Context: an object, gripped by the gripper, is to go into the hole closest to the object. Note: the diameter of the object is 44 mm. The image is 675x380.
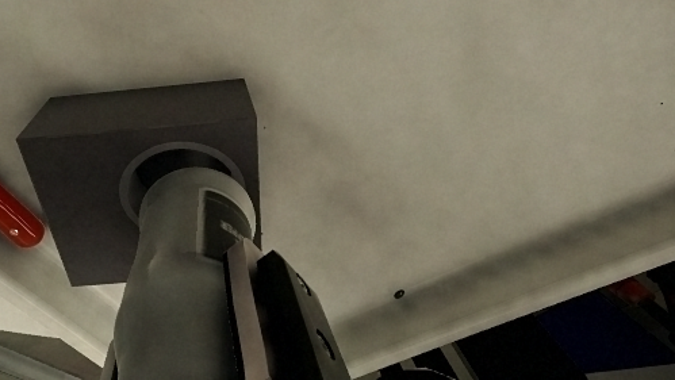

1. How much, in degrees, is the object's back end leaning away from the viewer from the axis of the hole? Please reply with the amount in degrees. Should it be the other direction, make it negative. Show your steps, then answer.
If it were straight, the object would be seen about 45° from end-on
It's seen about 33° from end-on
Its back end leans 45 - 33 = 12° toward the viewer, so its leading end points away from the viewer
Answer: -12

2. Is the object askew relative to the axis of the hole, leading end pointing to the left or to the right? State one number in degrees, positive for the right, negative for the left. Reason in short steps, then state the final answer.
Leading end at (197, 218)
50 mm back along its center line: (190, 338)
If it were straight, that would be at (198, 367)
The difference has a component of 9.1 px to the left
At about 4.01 px/mm, that's 9.1 / 4.01 = 2.3 mm
Its back end leans asin(2.3 / 50) = 3° that way, so its leading end points to the right
Answer: 3

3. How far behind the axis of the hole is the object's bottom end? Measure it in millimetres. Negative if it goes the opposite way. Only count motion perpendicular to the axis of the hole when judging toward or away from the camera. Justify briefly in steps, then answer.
Leading end at (197, 218), hole at (182, 194)
Gap along the axis ≈ 11.4 mm
Pushed straight in, it lands at (196, 197)
Its miss has a component of 2.9 px away from the viewer
Scale that way ≈ 1.89 px/mm
Offset = 2.9 / 1.89 = 1.5 mm
Answer: 1.5

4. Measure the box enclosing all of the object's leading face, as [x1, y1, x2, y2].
[140, 165, 254, 268]

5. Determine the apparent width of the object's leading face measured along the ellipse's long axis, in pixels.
115

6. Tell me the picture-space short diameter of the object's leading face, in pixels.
101

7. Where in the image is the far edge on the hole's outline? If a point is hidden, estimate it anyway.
(182, 235)

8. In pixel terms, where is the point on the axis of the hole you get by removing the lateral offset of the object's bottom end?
(181, 215)
